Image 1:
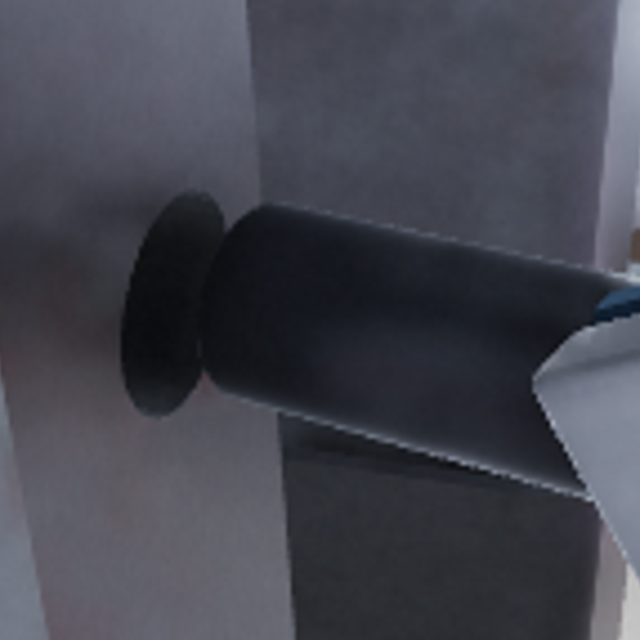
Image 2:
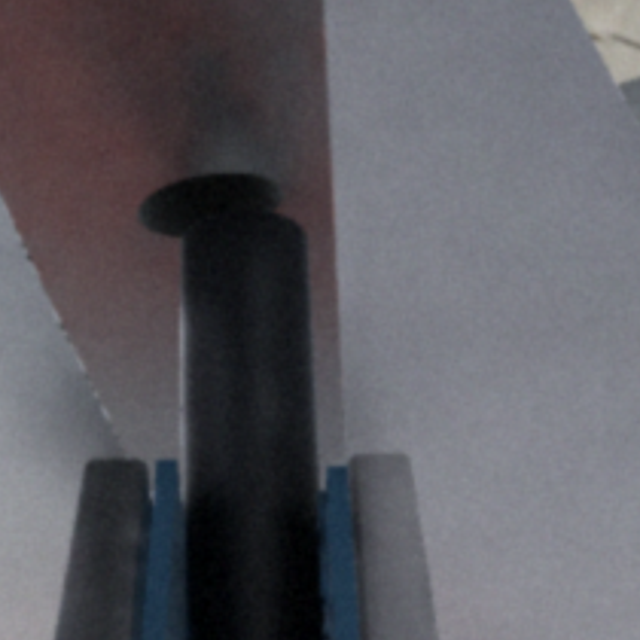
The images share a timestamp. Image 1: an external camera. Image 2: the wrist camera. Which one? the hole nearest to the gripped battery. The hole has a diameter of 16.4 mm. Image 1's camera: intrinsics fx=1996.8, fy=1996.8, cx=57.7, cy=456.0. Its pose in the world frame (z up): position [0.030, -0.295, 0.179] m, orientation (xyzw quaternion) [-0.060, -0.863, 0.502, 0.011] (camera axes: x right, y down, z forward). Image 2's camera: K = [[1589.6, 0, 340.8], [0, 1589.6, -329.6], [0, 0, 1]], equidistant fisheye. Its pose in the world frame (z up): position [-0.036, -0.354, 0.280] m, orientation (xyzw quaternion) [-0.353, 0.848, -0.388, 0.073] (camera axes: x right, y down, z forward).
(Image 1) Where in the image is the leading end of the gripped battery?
(235, 295)

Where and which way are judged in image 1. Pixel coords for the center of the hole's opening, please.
(177, 304)

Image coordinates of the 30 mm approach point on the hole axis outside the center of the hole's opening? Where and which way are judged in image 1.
(594, 393)

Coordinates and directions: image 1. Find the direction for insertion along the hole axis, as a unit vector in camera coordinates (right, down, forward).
[-0.86, -0.22, 0.46]

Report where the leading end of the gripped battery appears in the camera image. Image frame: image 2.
(244, 226)

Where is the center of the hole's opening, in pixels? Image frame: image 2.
(210, 206)

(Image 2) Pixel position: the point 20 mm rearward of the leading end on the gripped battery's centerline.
(248, 390)

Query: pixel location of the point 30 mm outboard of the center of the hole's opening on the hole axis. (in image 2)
(255, 456)

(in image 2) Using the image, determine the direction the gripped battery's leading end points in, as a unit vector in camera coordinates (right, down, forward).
[-0.06, -0.67, 0.74]

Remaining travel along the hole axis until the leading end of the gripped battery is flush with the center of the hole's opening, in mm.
2.9 mm

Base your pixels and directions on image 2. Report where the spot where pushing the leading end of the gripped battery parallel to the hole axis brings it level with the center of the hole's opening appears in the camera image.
(239, 204)

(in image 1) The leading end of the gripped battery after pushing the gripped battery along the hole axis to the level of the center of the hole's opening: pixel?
(199, 287)

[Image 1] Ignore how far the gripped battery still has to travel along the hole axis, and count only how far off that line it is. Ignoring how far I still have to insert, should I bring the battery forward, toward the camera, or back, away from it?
I should bring it forward.

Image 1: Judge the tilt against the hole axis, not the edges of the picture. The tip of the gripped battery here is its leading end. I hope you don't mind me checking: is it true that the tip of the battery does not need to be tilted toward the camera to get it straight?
No

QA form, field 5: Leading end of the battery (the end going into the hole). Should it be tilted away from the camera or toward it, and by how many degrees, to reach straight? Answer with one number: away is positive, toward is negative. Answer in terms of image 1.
-8°

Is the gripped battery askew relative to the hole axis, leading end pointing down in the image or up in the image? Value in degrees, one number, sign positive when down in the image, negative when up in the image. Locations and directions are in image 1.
-2

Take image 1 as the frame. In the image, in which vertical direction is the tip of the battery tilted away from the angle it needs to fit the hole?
Up

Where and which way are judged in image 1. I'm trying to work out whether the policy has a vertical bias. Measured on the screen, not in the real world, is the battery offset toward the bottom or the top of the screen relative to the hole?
Top

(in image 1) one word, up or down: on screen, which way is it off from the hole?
up

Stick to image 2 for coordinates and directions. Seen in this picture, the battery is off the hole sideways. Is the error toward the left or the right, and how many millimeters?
Toward the right, 3.3 mm

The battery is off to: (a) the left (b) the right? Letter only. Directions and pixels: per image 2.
b
